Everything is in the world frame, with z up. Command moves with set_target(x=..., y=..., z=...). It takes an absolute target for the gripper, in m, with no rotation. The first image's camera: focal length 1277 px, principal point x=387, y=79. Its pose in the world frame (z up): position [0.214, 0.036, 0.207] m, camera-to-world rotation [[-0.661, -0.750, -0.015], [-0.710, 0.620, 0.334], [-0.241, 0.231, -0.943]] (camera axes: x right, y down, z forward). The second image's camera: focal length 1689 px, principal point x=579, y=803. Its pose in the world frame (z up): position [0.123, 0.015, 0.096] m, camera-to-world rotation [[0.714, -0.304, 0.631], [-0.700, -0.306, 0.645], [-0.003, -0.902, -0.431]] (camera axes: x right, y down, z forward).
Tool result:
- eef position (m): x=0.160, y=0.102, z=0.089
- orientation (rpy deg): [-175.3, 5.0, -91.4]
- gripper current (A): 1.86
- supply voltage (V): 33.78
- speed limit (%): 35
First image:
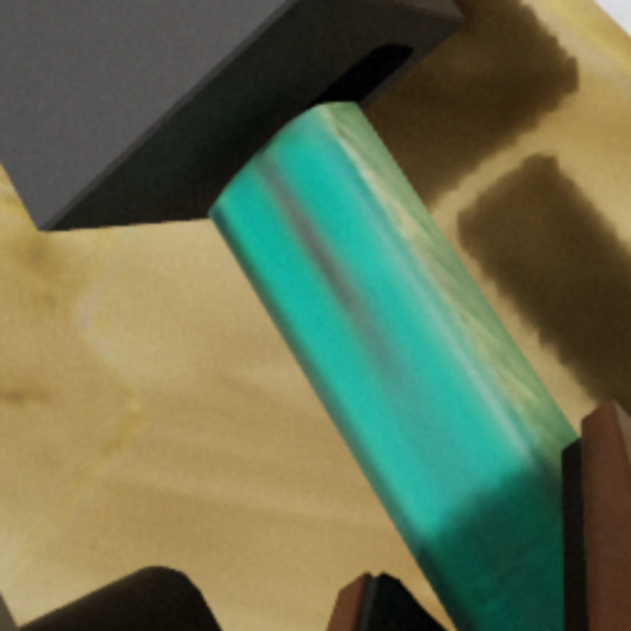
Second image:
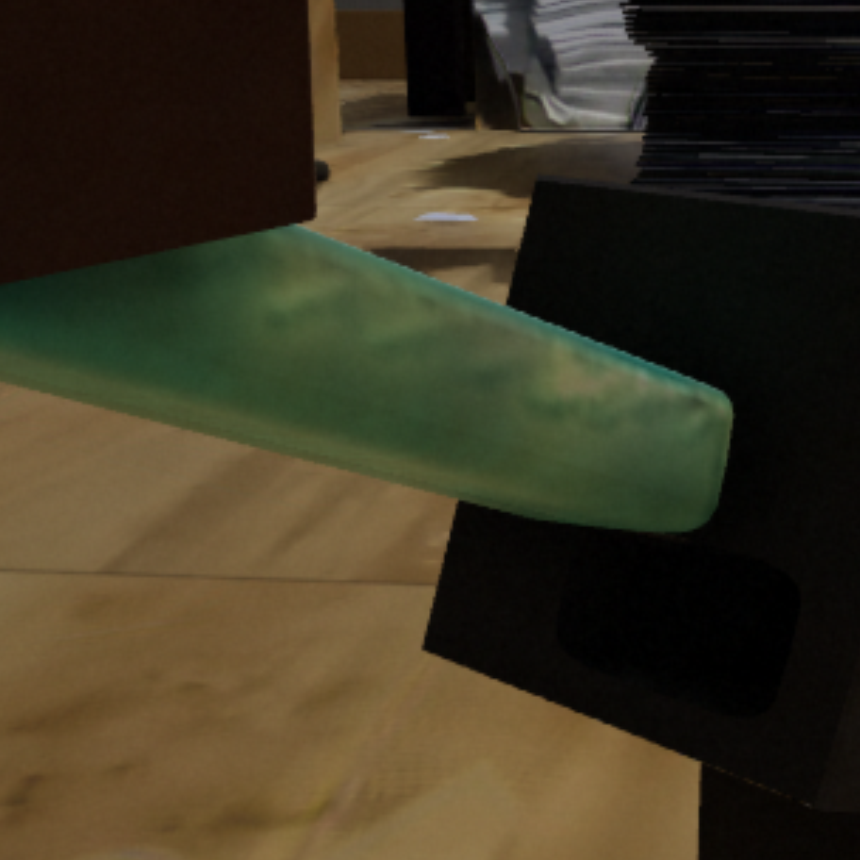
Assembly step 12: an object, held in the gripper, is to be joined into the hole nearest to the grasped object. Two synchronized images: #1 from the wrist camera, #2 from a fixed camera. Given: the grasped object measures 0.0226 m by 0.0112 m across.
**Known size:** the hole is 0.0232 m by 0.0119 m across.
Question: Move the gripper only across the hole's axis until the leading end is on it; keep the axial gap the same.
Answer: set_target(x=0.156, y=0.096, z=0.079)
